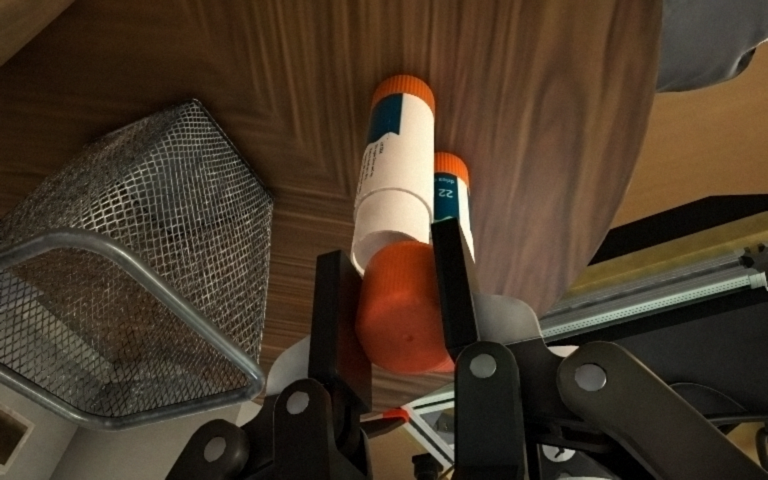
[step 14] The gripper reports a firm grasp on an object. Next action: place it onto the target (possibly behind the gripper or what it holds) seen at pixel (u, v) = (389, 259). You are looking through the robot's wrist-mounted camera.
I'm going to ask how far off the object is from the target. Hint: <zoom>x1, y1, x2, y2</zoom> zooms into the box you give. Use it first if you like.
<zoom>310, 130, 560, 380</zoom>
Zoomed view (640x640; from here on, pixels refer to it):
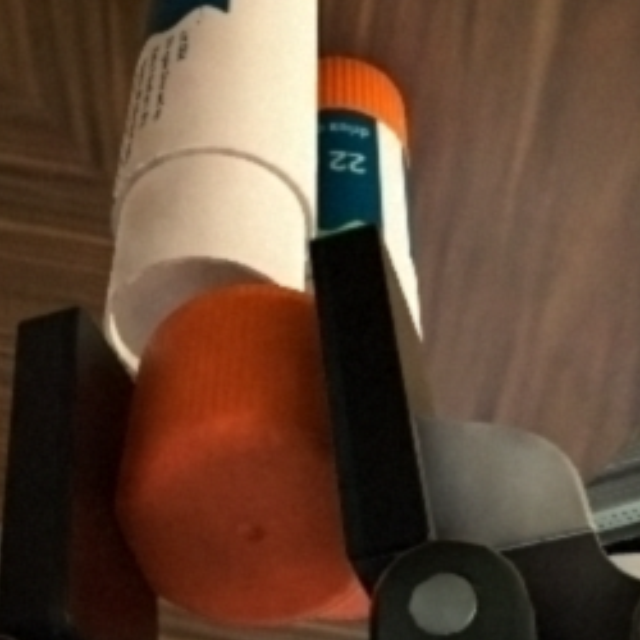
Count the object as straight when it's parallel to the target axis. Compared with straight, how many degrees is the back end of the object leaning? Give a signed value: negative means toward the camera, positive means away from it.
-12°
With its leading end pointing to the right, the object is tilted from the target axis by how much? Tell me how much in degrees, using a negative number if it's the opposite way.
1
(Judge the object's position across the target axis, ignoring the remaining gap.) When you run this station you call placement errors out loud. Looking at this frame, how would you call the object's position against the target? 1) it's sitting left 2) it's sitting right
2
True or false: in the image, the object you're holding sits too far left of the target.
False
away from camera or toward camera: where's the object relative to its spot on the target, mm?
toward camera, 2.0 mm
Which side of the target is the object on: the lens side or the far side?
the lens side
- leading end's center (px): (259, 387)
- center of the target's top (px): (203, 331)
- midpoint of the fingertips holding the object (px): (225, 331)
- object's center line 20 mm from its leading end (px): (252, 504)
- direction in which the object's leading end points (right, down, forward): [0.08, -0.52, 0.85]
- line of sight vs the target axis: 45°
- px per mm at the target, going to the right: 8.3
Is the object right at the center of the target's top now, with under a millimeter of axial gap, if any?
no
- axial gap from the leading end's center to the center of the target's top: 10.2 mm
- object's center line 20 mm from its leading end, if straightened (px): (253, 531)
